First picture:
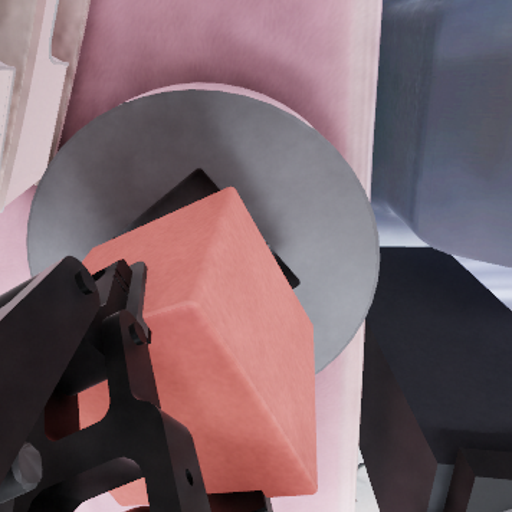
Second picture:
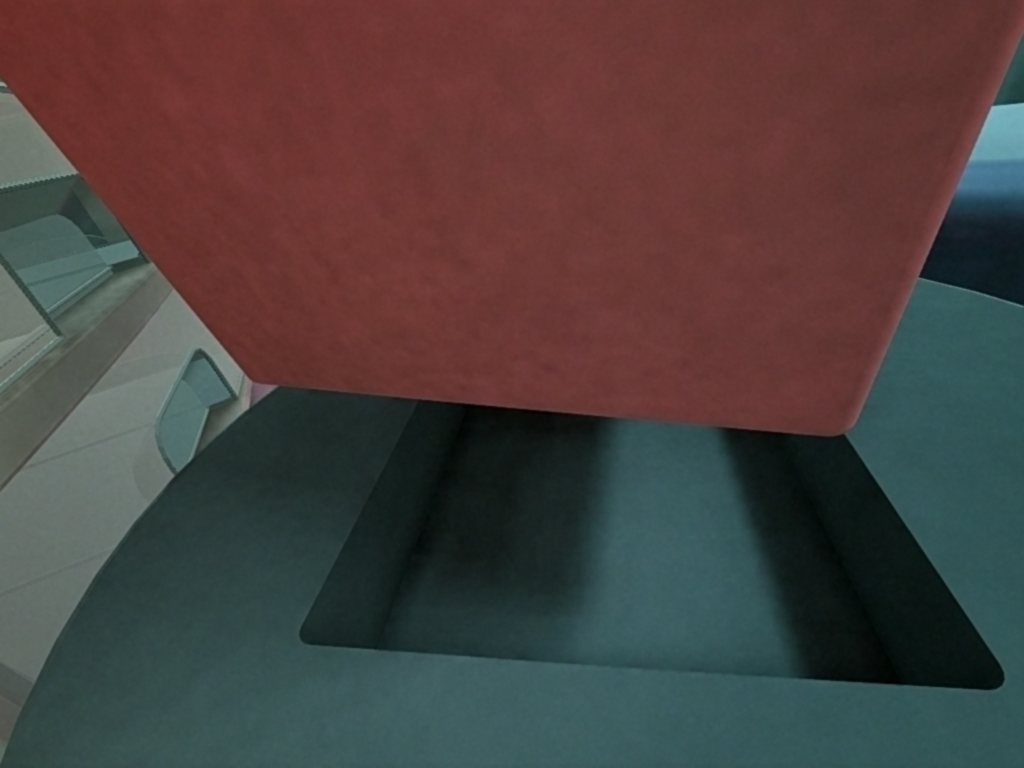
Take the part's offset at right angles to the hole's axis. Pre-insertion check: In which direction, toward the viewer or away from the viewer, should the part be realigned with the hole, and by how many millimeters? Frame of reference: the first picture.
Away from the viewer, 9.9 mm
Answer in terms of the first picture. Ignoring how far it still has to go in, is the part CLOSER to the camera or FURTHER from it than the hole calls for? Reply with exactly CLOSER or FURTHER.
CLOSER
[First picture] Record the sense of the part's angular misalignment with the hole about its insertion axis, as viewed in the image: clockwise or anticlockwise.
clockwise
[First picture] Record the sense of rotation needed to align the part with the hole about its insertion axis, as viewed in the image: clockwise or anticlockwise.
anticlockwise
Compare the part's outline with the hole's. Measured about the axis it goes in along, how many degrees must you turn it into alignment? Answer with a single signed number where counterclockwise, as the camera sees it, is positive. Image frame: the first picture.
+11 degrees
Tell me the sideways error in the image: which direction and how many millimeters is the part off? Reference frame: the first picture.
Right, 4.4 mm
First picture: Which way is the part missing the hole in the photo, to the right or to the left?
It's missing it to the right.
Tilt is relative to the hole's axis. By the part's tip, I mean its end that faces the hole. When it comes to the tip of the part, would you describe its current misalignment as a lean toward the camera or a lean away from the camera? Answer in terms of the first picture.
Toward
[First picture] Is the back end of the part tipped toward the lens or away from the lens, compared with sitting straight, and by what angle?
Away from the lens, 8°
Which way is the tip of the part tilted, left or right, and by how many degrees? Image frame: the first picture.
Right, 6 degrees
